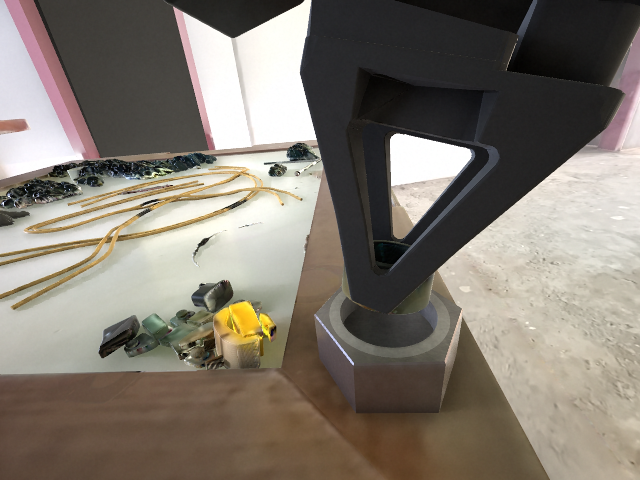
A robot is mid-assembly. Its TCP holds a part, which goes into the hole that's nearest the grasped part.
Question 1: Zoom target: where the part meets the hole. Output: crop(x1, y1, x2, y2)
crop(290, 230, 450, 390)
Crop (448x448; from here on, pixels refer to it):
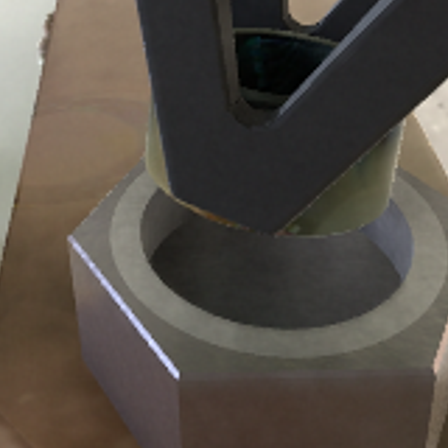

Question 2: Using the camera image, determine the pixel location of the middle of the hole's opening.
[272, 227]

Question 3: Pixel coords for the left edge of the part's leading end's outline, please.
[145, 156]

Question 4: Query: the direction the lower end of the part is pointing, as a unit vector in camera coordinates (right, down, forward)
[-0.07, 0.95, 0.31]

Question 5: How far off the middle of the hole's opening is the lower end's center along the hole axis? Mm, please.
4 mm

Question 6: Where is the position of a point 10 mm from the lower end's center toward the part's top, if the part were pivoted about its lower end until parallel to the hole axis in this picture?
[263, 118]

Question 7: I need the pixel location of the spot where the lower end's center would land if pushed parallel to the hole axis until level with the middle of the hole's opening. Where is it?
[263, 198]

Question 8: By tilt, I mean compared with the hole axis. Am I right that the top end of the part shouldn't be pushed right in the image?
Yes

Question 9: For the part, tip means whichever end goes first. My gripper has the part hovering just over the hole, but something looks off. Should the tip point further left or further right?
Further right.

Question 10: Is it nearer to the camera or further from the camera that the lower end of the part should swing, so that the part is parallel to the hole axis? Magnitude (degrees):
10.2° further

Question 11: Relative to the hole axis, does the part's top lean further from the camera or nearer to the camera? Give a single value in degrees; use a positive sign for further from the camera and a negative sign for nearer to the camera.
10.2

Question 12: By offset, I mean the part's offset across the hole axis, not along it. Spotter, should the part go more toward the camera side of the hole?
Yes

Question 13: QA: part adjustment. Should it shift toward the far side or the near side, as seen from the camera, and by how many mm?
Near side, 6 mm

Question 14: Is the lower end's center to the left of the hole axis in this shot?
Yes
